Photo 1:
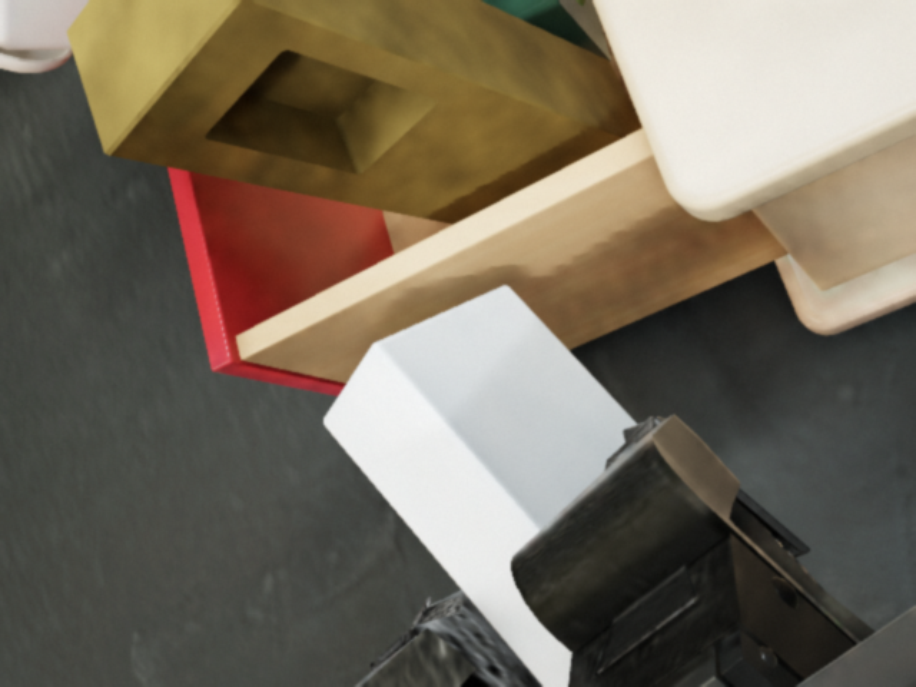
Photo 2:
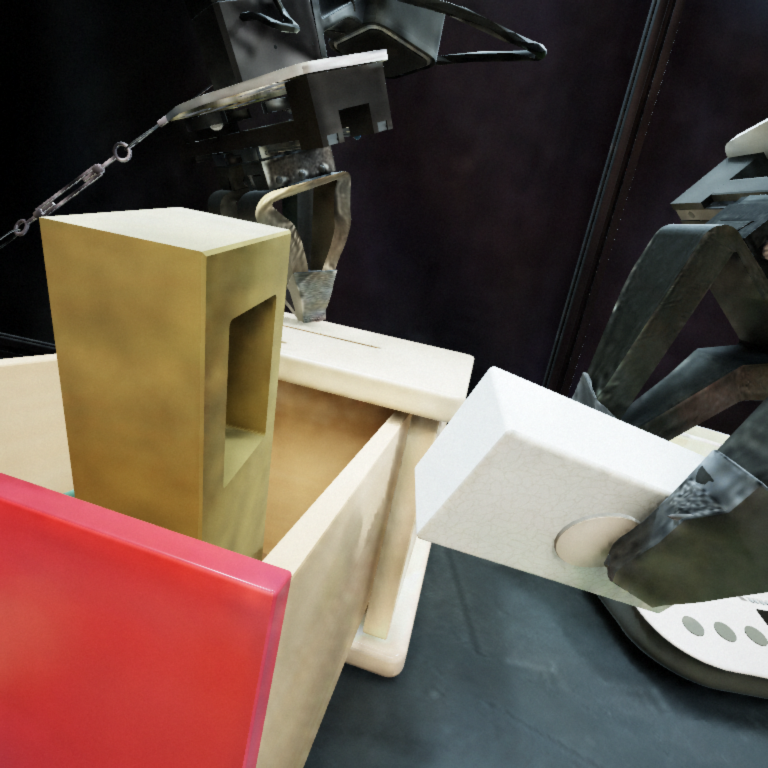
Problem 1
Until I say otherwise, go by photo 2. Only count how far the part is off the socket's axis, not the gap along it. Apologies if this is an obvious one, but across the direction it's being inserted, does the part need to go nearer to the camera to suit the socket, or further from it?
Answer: further
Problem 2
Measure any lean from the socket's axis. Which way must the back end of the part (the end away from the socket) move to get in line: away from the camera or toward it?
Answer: Toward it
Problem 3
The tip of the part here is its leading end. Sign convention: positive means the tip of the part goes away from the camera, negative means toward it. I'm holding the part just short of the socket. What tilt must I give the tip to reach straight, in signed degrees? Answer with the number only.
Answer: 18
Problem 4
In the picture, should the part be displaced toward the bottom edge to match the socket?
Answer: No
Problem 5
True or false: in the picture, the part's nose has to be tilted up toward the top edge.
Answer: False
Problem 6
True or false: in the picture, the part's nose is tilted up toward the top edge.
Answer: True
